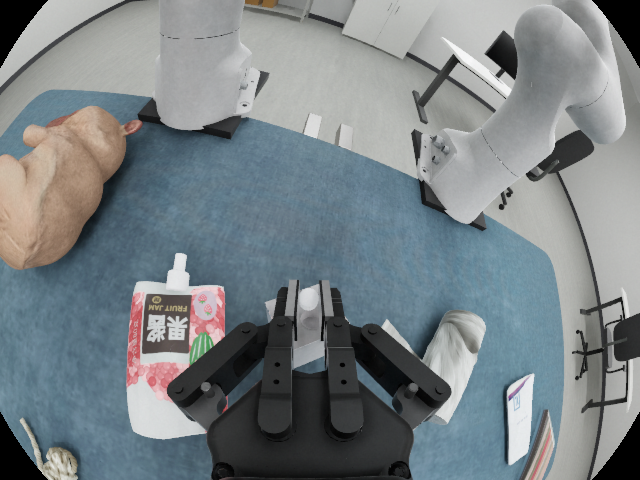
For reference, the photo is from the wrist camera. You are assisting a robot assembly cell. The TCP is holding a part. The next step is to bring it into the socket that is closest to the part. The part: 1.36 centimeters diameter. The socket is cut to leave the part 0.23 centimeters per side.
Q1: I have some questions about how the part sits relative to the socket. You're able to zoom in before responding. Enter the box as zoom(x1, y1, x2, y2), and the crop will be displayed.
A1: zoom(250, 250, 350, 350)
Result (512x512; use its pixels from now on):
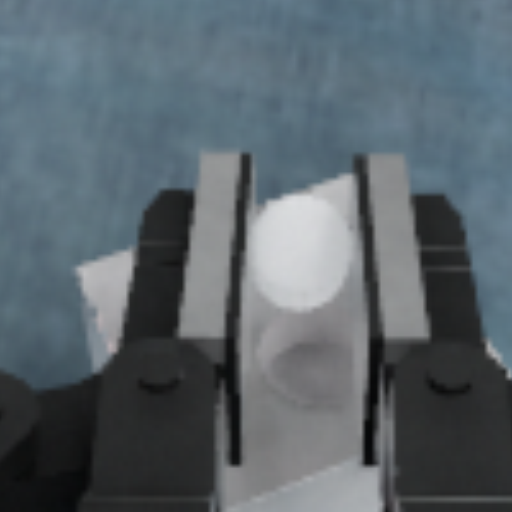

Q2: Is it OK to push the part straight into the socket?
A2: No. Swing the part's tail end 26.6 deg away from the viewer, pivoting on its leading end. Shift the part 3.6 mm to the right and 6.7 mm toward the viewer. Then guide it straight in.

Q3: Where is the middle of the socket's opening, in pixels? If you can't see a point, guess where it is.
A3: (320, 352)

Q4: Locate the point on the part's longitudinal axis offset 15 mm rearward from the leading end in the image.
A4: (300, 247)

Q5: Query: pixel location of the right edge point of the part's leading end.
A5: (345, 267)

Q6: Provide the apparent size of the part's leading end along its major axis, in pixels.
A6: 93 px

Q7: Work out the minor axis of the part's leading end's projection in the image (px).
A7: 90 px

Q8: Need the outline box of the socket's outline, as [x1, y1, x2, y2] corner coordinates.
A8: [259, 303, 380, 404]

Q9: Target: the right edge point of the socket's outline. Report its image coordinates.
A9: (382, 355)

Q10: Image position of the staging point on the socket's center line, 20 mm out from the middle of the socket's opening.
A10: (324, 276)

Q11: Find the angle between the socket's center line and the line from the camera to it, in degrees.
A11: 32.3 deg

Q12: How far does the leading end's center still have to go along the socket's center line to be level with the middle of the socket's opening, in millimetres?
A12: 13.0 mm

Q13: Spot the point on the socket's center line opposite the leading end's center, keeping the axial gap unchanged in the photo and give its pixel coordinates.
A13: (322, 304)

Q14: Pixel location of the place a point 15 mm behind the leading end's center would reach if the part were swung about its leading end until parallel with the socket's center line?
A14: (301, 201)

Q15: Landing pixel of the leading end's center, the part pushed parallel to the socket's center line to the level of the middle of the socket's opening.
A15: (297, 315)
